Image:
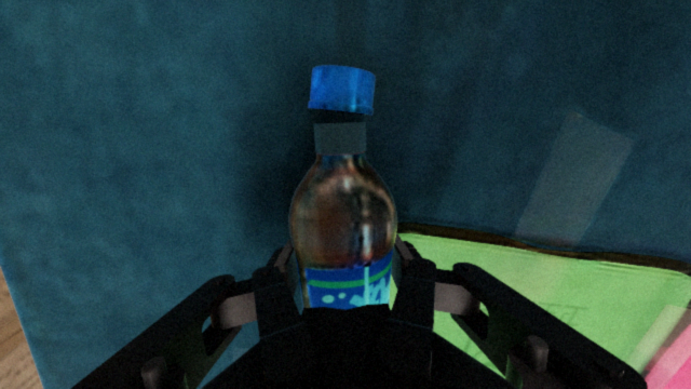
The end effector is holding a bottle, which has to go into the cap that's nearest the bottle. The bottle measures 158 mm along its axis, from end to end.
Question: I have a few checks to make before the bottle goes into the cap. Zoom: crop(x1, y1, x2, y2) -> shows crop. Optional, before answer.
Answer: crop(250, 80, 460, 290)
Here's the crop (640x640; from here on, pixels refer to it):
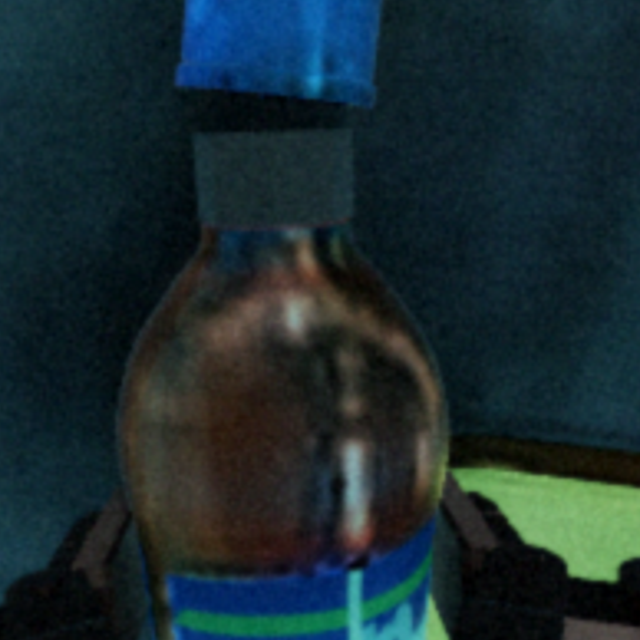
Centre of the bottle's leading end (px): [272, 131]
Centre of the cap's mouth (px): [275, 96]
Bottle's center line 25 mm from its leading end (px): [278, 283]
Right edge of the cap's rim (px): [361, 105]
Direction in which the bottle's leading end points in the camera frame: [-0.03, -0.95, -0.30]
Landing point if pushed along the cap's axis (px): [275, 96]

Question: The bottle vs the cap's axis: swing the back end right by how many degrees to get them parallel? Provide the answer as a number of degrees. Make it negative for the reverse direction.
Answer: -7

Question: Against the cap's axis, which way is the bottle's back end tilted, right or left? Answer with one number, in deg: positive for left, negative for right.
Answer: -7

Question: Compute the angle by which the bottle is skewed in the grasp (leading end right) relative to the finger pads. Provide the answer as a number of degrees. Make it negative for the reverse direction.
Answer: 1
